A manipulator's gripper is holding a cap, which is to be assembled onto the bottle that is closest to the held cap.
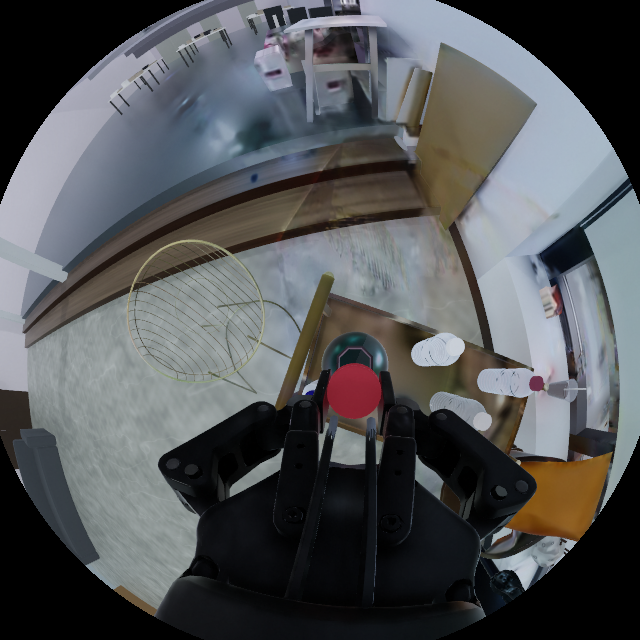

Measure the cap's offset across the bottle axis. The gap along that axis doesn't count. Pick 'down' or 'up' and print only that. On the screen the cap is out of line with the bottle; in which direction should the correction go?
up
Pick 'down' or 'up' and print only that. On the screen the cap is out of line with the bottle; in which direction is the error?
down
